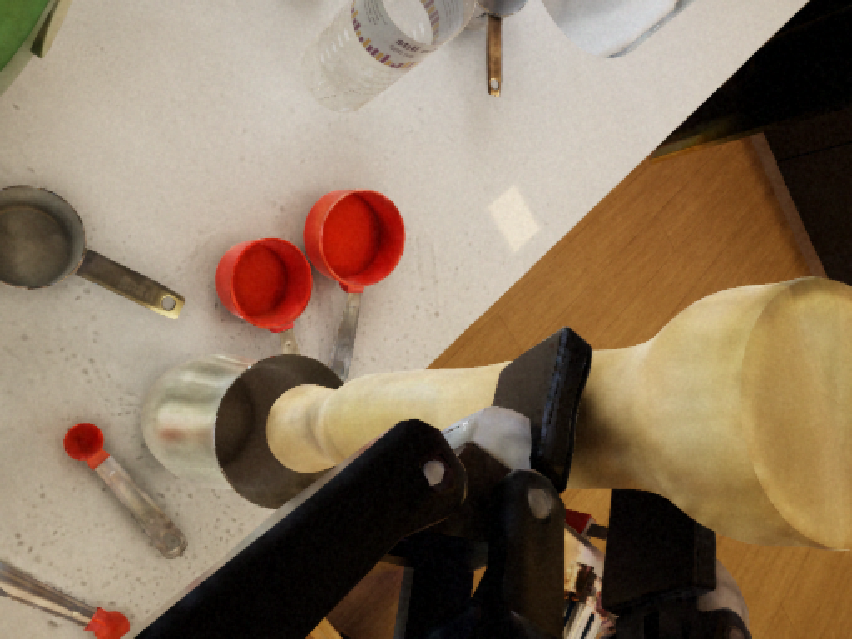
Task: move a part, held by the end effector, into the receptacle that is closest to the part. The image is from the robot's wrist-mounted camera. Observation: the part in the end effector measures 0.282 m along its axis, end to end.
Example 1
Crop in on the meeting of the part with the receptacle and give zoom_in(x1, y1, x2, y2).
zoom_in(100, 189, 550, 639)
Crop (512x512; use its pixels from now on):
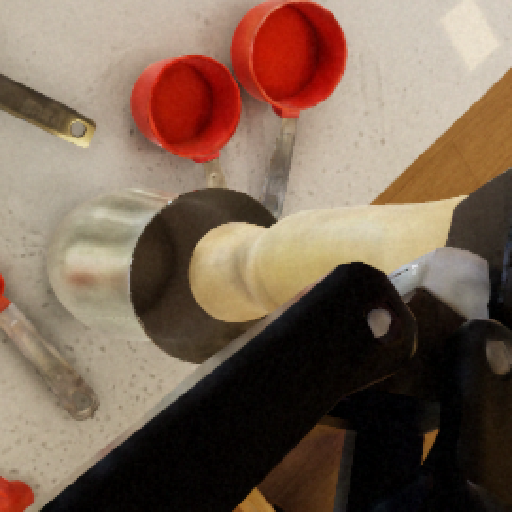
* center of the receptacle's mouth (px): (215, 275)
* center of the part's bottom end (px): (236, 271)
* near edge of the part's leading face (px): (188, 265)
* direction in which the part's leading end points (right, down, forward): [-0.41, 0.14, 0.90]
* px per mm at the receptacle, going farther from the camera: 2.0
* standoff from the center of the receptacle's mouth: 26.0 mm
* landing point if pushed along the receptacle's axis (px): (212, 268)
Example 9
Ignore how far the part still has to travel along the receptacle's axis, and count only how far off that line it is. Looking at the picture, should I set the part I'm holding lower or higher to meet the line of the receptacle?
lower
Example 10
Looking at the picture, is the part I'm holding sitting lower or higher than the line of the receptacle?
higher
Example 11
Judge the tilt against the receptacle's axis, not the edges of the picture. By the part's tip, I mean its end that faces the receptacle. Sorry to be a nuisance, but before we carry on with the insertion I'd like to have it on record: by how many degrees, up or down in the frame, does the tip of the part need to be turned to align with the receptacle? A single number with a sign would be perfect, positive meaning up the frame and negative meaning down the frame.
+3°
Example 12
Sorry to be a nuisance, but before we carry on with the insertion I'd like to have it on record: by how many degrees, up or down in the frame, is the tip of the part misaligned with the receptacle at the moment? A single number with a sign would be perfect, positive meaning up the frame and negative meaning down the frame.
-3°
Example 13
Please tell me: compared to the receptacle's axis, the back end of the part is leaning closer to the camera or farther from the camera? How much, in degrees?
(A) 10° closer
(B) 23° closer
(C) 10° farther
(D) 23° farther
A
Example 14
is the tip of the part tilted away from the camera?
yes
